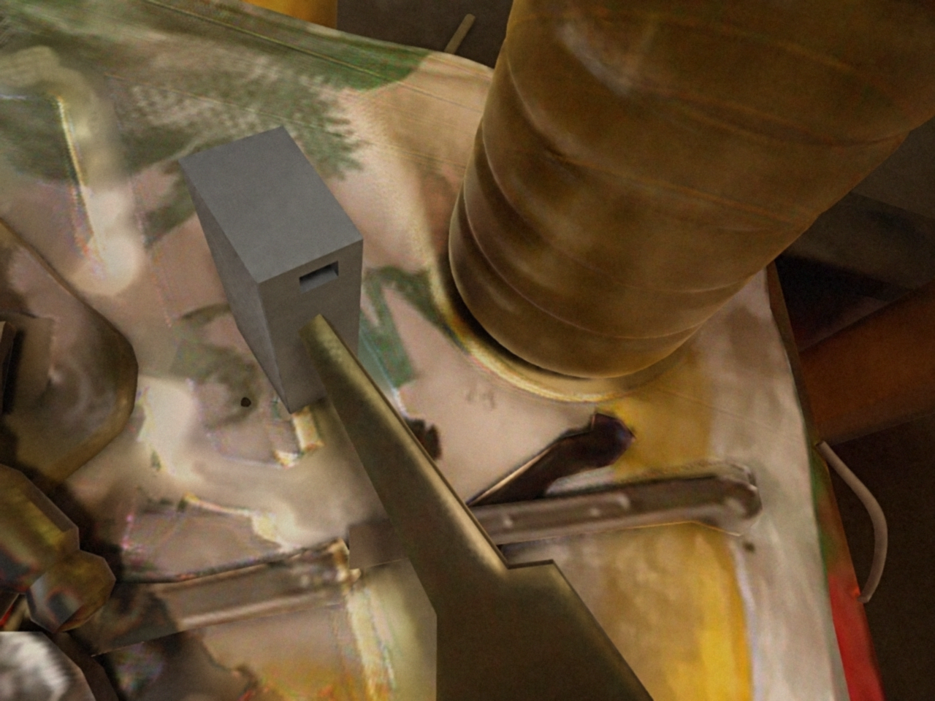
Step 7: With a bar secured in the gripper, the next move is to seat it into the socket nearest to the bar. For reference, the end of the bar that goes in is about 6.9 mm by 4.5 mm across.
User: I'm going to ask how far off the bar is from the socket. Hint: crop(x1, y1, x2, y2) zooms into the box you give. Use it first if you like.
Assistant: crop(180, 230, 460, 510)
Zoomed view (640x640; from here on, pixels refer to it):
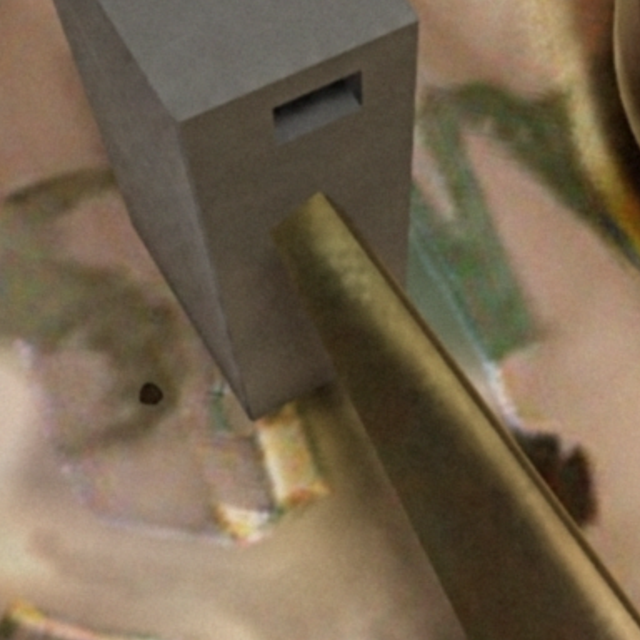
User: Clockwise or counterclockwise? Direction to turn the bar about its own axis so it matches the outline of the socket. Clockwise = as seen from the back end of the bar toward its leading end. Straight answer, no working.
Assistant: clockwise
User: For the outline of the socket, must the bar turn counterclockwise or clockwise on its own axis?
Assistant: clockwise
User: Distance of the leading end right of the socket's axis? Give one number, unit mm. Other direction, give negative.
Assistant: -5.5
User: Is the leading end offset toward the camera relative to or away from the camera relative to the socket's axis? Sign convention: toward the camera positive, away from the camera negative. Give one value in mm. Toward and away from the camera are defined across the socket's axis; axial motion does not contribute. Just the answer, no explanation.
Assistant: +7.6
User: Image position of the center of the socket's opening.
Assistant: (318, 108)
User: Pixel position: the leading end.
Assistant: (305, 217)
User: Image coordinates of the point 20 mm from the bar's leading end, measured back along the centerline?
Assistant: (442, 442)
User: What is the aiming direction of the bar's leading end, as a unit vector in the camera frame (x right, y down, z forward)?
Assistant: [-0.55, -0.79, 0.26]
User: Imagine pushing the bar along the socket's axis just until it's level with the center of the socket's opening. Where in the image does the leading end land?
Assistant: (230, 102)
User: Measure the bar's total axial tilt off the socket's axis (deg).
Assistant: 1.6 degrees
